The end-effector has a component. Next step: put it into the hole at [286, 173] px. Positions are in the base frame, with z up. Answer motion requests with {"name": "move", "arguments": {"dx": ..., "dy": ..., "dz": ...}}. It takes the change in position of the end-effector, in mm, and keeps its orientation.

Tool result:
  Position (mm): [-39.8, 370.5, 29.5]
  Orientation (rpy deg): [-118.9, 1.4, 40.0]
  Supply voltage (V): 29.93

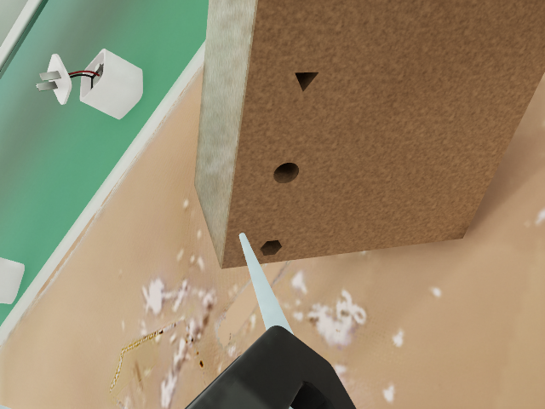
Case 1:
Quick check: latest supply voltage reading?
29.93 V
